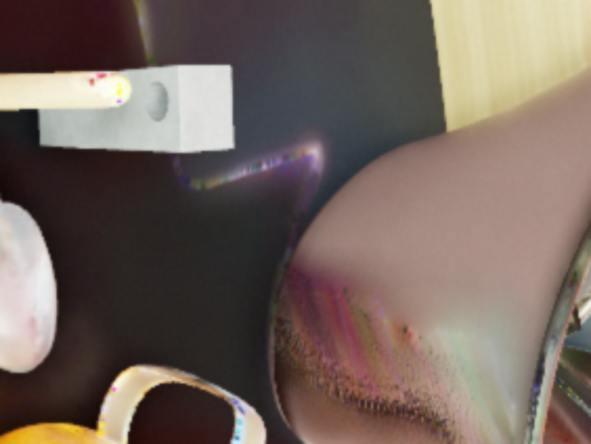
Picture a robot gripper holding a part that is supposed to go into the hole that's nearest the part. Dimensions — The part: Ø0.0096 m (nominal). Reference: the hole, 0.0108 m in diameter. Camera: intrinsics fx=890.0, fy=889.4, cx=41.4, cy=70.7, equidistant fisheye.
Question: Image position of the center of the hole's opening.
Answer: [156, 101]
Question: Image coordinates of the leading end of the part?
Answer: [128, 89]
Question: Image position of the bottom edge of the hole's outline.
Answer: [157, 121]
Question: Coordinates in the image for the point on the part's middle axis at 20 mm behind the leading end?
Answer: [61, 90]
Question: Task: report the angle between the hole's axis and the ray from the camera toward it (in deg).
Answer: 55.1
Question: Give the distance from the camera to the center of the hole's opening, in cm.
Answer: 23.5 cm
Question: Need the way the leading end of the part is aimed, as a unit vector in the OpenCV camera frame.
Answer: [0.91, -0.01, 0.41]
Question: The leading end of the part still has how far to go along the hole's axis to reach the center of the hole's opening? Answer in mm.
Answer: 5 mm
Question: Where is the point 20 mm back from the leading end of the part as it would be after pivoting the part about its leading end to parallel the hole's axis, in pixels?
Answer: [63, 90]
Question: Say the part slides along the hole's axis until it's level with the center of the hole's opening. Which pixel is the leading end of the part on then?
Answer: [143, 88]
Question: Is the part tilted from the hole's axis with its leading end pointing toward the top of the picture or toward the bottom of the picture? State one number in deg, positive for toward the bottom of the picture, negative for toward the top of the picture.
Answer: -0.1
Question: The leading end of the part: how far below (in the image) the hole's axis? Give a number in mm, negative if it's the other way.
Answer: -3
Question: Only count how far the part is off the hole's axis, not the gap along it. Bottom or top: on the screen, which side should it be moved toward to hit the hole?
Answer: bottom
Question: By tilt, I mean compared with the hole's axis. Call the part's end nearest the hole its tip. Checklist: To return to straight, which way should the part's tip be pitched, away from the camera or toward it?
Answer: The tip should be pitched 3.3° away from the camera.
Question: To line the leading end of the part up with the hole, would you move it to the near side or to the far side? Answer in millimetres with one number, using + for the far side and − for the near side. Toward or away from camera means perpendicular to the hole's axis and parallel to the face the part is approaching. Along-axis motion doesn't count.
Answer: -6
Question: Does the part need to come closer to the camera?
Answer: Yes.
